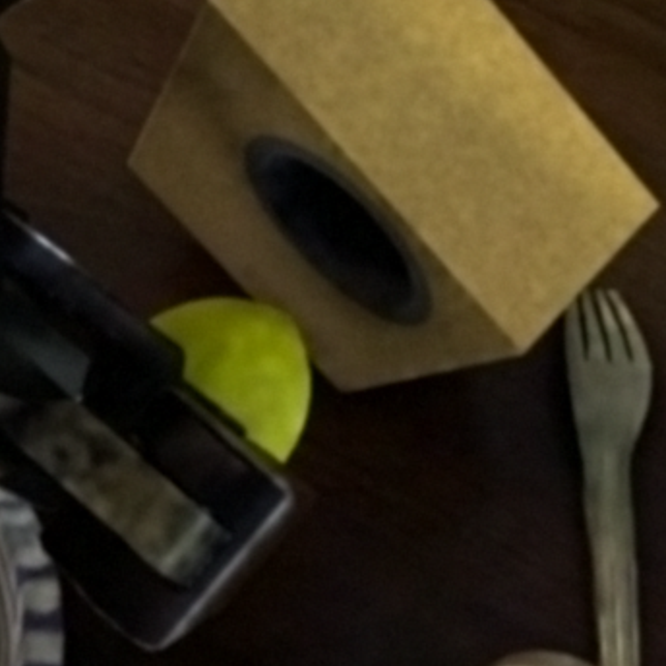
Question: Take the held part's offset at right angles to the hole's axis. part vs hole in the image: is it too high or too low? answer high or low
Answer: low

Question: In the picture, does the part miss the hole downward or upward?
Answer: It misses downward in the picture.

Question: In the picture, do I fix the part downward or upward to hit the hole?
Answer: Fix it upward in the picture.

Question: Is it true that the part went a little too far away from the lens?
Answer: Yes

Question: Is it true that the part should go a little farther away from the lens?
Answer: No
